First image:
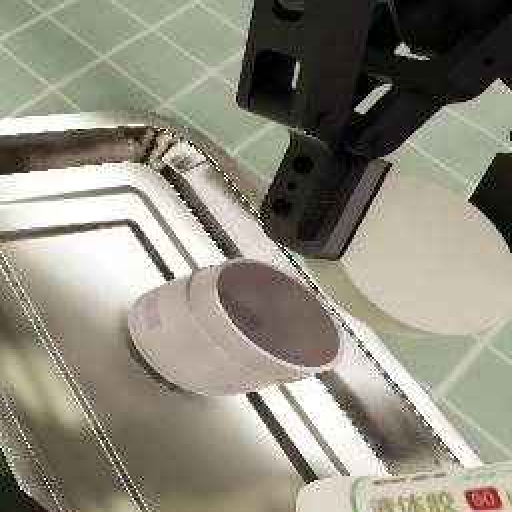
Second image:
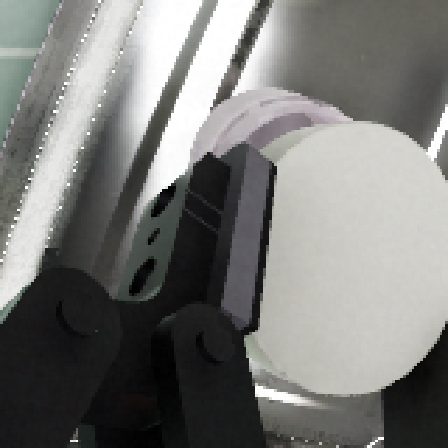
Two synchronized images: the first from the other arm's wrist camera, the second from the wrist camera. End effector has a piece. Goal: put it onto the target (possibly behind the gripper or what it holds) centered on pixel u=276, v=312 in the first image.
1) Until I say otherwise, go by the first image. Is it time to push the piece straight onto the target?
Not yet. Tilt the piece's tail end 14° up in the image and 11° away from the camera, pivoting on its leading end. Move the piece 0.005 m down in the image and 0.006 m toward the camera. Then slide it straight on.
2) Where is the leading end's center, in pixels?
(384, 257)
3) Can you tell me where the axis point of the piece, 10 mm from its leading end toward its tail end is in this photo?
(419, 253)
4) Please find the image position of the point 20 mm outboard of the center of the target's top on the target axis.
(330, 294)
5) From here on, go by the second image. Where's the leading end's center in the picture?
(330, 255)
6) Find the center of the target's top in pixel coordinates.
(303, 193)
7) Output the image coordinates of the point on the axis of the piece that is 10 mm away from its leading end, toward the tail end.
(360, 260)
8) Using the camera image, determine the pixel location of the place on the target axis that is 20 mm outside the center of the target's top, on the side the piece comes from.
(330, 212)
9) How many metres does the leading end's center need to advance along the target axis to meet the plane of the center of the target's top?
0.039 m
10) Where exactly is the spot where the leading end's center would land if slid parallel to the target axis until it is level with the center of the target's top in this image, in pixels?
(277, 209)
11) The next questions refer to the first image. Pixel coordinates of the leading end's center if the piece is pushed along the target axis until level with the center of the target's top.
(275, 295)
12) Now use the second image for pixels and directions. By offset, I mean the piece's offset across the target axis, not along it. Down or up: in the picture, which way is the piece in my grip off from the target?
down
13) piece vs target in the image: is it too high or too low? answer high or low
low
